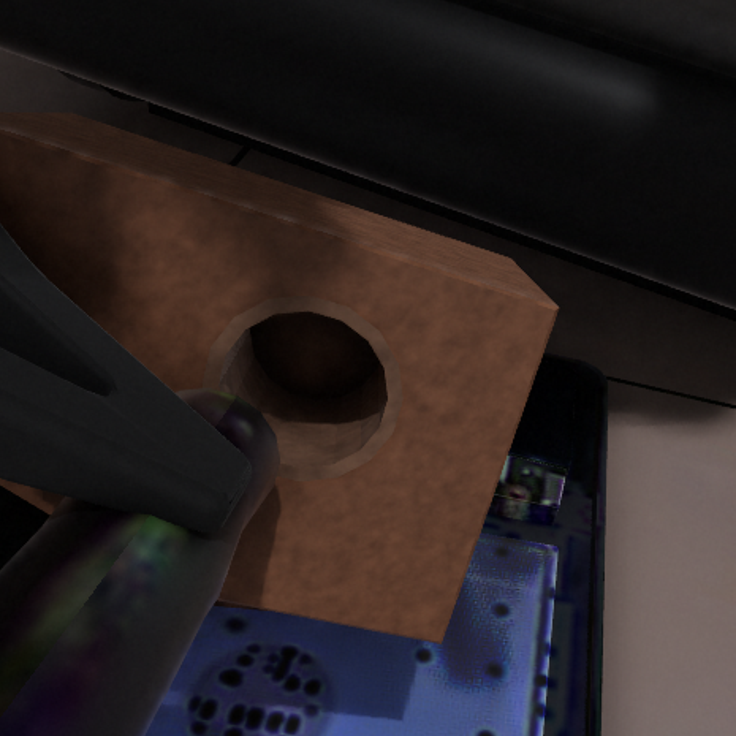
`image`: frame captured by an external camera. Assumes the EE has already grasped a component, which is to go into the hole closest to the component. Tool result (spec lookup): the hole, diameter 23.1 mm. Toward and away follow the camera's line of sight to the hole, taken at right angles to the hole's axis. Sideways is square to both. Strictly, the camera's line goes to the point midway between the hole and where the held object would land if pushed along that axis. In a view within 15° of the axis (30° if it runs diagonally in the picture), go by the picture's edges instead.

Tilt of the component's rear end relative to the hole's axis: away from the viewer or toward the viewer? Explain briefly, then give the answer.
If it were straight, the component would be seen about 23° from end-on
It's seen about 22° from end-on
Its rear end leans 23 - 22 = 1° toward the viewer, so its leading end points away from the viewer
Answer: Toward
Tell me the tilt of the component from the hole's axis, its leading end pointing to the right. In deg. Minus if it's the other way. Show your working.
Leading end at [210, 452]
50 mm back along its center line: [73, 646]
If it were straight, that would be at [103, 671]
The difference has a component of 36.6 px to the left
At about 13.37 px/mm, that's 36.6 / 13.37 = 2.7 mm
Its rear end leans asin(2.7 / 50) = 3° that way, so its leading end points to the right
Answer: 3
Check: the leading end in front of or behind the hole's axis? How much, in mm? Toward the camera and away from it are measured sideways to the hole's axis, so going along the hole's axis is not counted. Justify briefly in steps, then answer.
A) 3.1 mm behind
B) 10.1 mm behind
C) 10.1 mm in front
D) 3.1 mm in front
Leading end at [210, 452], hole at [304, 392]
Gap along the axis ≈ 8.2 mm
Pushed straight in, it lands at [220, 432]
Its miss has a component of 66.2 px away from the viewer
Scale that way ≈ 6.57 px/mm
Offset = 66.2 / 6.57 = 10.1 mm
Answer: B
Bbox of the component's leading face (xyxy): [138, 386, 280, 515]
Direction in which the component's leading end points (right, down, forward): [-0.14, -0.31, 0.94]
